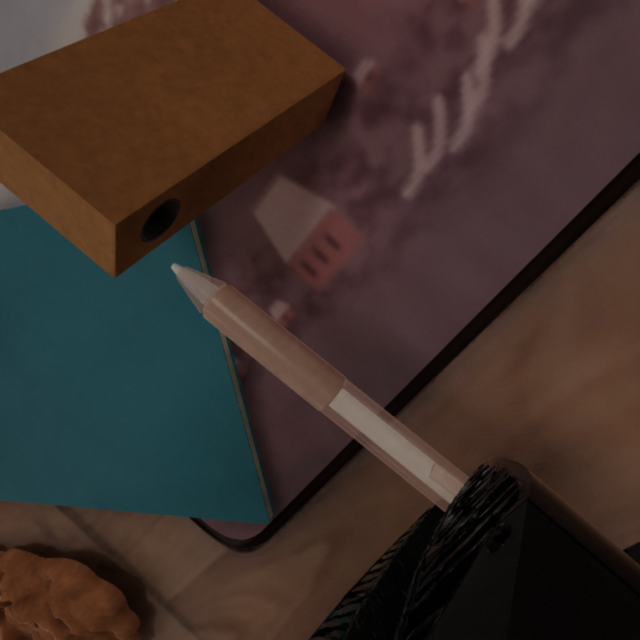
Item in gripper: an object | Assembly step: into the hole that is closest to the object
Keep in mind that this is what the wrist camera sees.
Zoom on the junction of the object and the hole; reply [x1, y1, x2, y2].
[60, 160, 280, 380]
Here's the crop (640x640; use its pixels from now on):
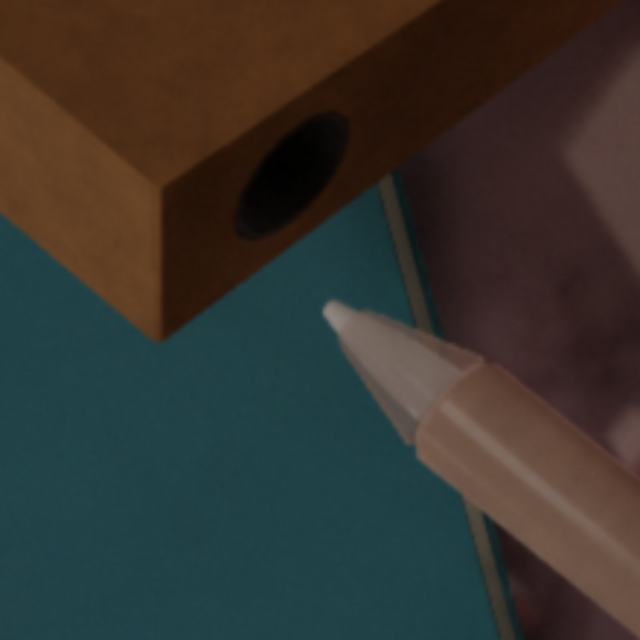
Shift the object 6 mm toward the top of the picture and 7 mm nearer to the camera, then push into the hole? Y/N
Yes. It's already straight, so go ahead.
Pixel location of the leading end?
[328, 306]
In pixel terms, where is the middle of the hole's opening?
[293, 176]
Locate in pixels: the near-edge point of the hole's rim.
[270, 155]
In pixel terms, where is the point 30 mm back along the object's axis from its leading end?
[601, 526]
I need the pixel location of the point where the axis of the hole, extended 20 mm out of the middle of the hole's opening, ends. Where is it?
[479, 330]
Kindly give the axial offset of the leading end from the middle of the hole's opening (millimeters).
7 mm
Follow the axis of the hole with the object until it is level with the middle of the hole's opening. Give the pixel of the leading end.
[269, 257]
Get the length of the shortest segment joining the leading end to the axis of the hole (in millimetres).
10 mm
